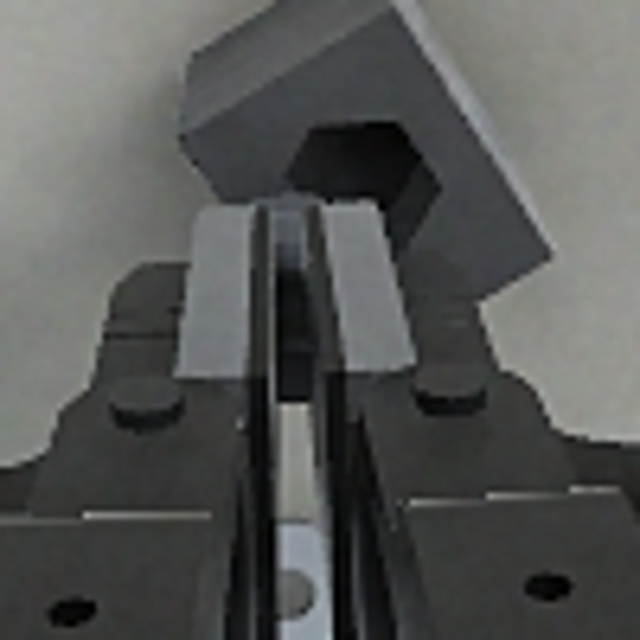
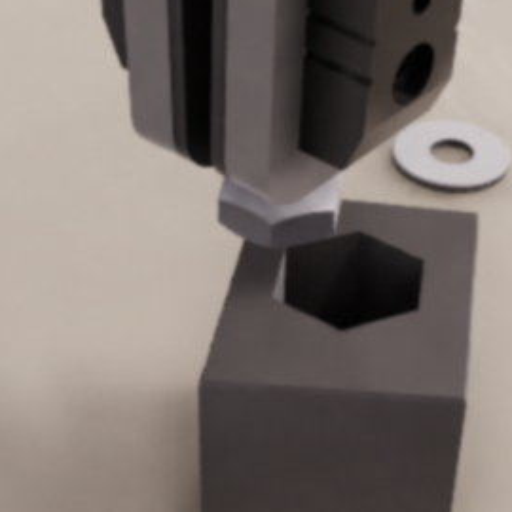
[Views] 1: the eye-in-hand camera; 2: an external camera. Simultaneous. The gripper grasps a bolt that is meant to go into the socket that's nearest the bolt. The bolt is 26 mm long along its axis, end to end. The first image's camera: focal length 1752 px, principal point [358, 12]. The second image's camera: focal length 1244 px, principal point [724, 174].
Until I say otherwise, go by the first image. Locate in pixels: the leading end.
[288, 251]

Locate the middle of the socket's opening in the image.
[356, 193]

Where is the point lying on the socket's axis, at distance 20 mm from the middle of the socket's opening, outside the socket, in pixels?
[367, 268]

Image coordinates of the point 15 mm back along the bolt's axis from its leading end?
[291, 316]

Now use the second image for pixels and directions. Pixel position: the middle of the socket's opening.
[350, 278]

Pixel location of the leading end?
[281, 212]

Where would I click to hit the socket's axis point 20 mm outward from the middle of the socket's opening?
[360, 130]

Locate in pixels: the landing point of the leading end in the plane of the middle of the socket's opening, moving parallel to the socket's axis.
[280, 265]

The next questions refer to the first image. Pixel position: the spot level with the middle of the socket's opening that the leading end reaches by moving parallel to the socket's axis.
[287, 223]

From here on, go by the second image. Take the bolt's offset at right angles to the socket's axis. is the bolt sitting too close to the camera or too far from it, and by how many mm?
too far from the camera, 1.9 mm

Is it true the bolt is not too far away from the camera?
No

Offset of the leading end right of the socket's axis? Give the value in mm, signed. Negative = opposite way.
-7.5

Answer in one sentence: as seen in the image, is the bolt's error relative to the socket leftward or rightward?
Its error is leftward.

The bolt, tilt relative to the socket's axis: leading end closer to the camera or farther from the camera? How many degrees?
1° farther
